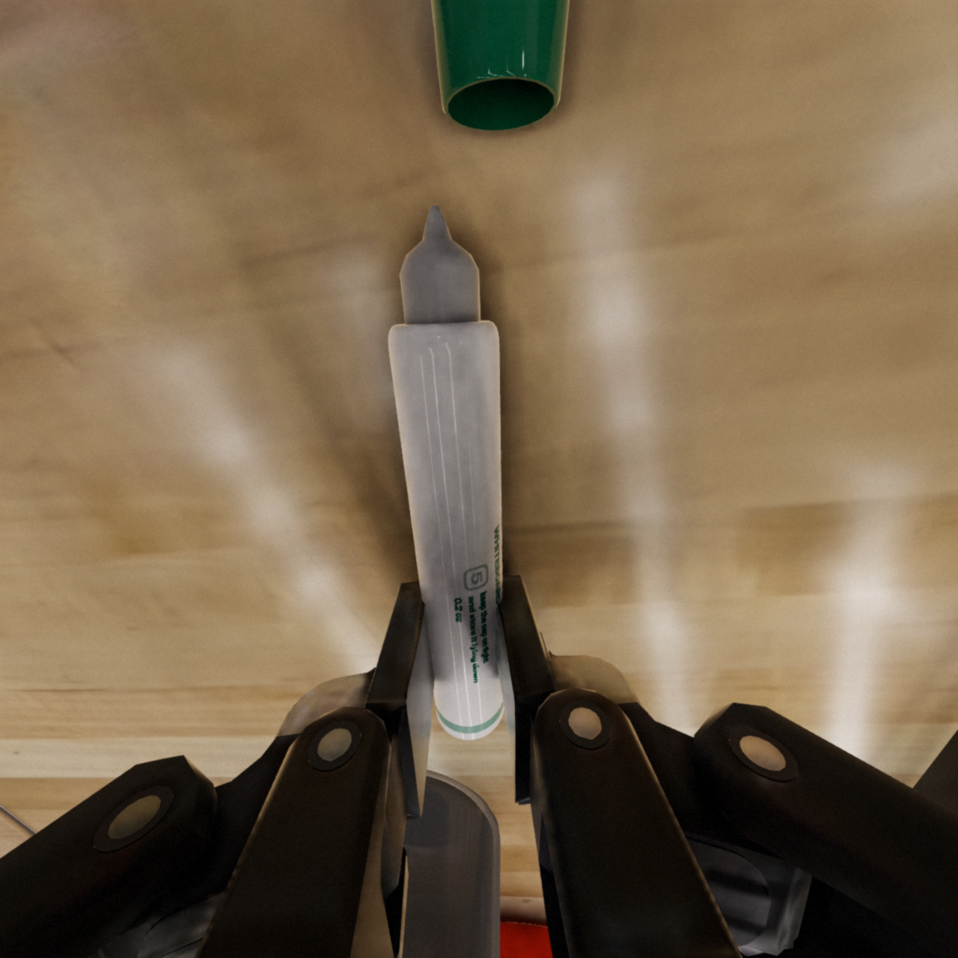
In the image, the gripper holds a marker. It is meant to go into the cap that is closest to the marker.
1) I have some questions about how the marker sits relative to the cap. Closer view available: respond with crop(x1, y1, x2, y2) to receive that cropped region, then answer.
crop(180, 80, 770, 670)
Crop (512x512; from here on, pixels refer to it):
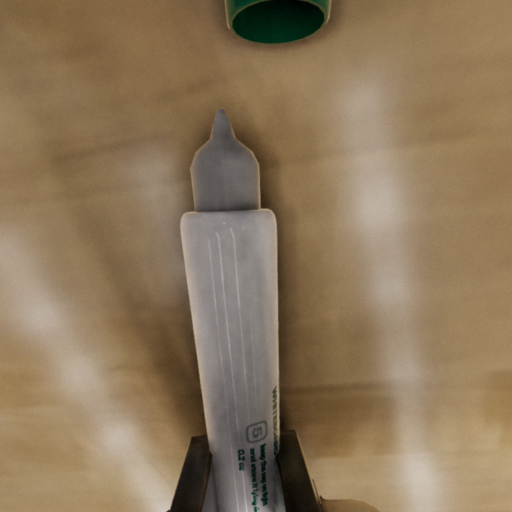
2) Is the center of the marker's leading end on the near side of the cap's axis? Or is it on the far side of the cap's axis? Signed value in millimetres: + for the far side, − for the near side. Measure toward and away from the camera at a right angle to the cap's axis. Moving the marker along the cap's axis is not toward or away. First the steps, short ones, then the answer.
Leading end at (220, 109), cap at (277, 23)
Gap along the axis ≈ 10.3 mm
Pushed straight in, it lands at (214, 24)
Its miss has a component of 2.1 px to the near side
Scale that way ≈ 3.23 px/mm
Offset = 2.1 / 3.23 = 0.7 mm
Answer: -0.7
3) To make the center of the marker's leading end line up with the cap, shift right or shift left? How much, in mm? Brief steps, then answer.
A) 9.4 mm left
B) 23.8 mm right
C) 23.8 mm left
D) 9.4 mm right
Leading end at (220, 109), cap at (277, 23)
Gap along the axis ≈ 10.3 mm
Pushed straight in, it lands at (214, 24)
Its miss has a component of 63.3 px left
Scale that way ≈ 6.73 px/mm
Offset = 63.3 / 6.73 = 9.4 mm
Answer: D
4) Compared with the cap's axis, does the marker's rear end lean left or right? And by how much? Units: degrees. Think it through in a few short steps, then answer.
Leading end at (220, 109)
50 mm back along its center line: (239, 378)
If it were straight, that would be at (239, 376)
The difference has a component of 0.5 px right
At about 4.39 px/mm, that's 0.5 / 4.39 = 0.1 mm
Its rear end leans asin(0.1 / 50) = 0° that way
Answer: 0 degrees
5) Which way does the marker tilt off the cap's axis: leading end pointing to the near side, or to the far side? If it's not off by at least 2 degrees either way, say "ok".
ok
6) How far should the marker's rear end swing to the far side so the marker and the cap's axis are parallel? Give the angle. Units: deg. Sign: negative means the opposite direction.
1
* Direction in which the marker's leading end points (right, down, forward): [-0.04, -0.91, -0.41]
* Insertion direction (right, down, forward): [-0.03, -0.90, -0.43]
